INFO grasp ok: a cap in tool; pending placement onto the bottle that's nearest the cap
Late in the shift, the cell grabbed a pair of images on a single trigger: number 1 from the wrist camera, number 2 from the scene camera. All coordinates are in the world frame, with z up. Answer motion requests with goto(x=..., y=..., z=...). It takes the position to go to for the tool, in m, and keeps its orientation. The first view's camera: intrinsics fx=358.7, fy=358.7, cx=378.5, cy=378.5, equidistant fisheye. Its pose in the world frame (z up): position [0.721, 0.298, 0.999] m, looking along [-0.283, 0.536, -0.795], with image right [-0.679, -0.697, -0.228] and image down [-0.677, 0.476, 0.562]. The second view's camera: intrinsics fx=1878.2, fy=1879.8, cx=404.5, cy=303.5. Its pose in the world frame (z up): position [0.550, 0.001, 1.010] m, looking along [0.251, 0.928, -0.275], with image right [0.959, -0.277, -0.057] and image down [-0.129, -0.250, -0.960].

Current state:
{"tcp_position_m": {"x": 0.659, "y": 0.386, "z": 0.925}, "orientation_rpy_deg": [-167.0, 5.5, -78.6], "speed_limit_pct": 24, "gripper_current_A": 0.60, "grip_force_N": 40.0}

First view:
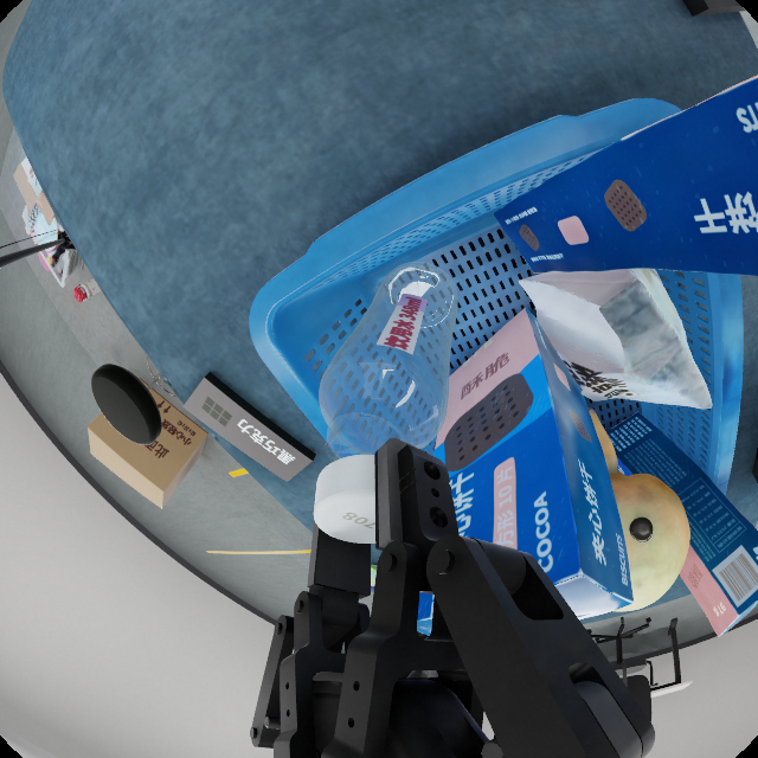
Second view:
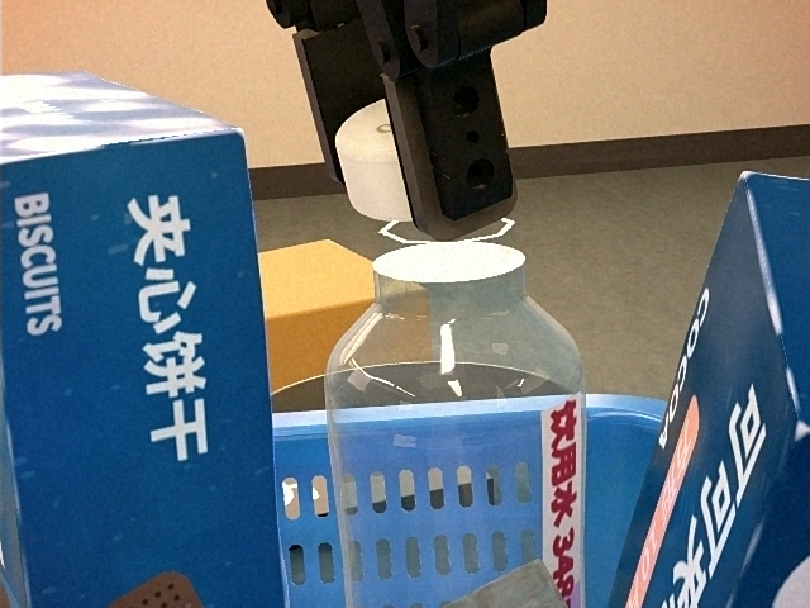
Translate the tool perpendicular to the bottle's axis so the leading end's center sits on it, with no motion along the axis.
goto(x=0.663, y=0.389, z=0.925)
